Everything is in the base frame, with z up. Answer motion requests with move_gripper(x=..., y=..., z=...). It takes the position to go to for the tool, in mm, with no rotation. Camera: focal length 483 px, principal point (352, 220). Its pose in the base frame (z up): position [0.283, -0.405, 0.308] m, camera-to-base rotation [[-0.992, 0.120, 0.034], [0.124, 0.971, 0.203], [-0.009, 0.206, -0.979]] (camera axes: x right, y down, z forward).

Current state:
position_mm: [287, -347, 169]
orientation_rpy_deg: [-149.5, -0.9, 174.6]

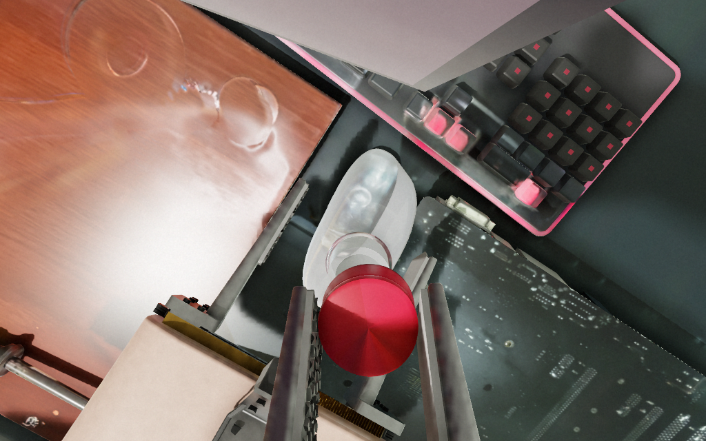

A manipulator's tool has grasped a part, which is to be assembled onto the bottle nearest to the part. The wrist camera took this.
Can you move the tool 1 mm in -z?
move_gripper(x=287, y=-347, z=168)
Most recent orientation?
[-149.5, -0.9, 174.6]
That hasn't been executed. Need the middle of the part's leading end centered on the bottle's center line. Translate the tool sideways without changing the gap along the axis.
move_gripper(x=290, y=-347, z=169)
